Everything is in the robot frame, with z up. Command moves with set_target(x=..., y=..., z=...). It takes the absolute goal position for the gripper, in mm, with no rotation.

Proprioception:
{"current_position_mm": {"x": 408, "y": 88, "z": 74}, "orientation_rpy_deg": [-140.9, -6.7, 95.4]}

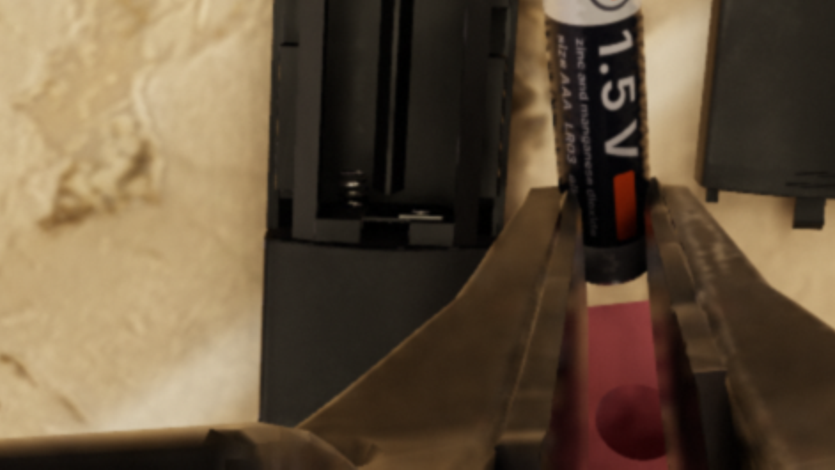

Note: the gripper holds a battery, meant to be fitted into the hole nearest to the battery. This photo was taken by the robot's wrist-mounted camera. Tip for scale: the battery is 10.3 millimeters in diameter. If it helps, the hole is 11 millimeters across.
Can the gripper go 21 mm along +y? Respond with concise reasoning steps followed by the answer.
Now at {"x": 408, "y": 88, "z": 74}
Move by {"x": 0, "y": 21, "z": 0}
x: 408 + 0 = 408
y: 88 + 21 = 109
z: 74 + 0 = 74
=> set_target(x=408, y=109, z=74)
